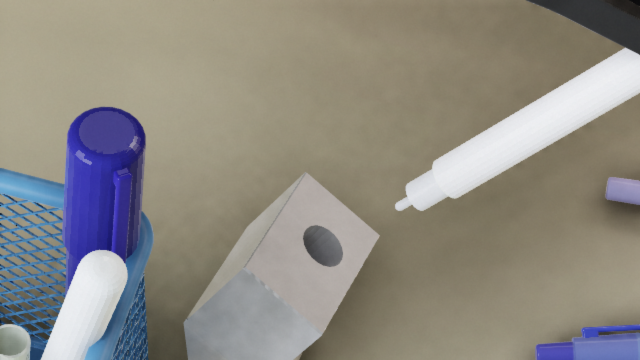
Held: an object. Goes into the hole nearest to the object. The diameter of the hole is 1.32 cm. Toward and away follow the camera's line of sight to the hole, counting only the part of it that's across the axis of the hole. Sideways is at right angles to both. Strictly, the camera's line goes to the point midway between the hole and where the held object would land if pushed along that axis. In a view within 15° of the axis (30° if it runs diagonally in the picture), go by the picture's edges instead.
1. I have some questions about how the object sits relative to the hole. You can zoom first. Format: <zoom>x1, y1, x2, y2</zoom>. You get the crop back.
<zoom>230, 110, 480, 360</zoom>
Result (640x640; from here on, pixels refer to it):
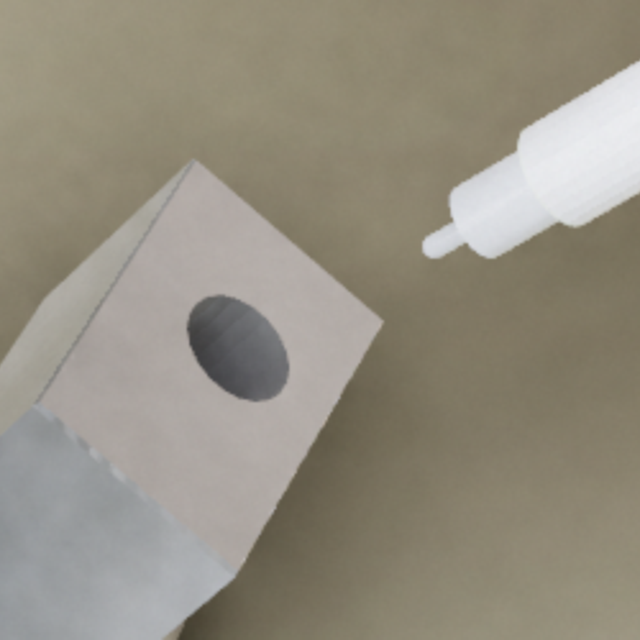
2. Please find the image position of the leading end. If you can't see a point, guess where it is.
(425, 251)
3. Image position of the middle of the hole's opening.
(238, 348)
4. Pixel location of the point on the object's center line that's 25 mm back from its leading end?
(606, 146)
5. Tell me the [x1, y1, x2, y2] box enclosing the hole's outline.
[187, 295, 289, 400]
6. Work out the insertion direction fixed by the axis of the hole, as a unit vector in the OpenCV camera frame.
[-0.55, 0.52, 0.65]
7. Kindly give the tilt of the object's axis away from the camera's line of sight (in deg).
60.6 deg
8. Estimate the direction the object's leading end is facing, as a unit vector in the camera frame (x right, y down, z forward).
[-0.74, 0.45, 0.51]
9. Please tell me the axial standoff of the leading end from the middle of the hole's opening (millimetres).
24.8 mm
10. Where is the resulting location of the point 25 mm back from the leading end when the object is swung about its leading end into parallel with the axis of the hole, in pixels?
(564, 129)
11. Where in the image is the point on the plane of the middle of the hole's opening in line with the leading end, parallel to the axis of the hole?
(294, 366)
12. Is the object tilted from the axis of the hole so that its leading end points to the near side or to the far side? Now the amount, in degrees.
near side, 10.0 deg
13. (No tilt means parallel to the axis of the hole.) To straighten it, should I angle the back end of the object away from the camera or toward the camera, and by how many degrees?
Toward the camera, 10.0 degrees
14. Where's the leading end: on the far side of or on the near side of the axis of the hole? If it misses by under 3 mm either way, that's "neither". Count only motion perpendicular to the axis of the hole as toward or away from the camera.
far side
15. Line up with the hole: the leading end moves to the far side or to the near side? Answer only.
near side
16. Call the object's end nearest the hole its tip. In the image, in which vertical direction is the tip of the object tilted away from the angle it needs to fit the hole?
Up
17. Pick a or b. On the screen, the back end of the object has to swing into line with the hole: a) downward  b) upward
b
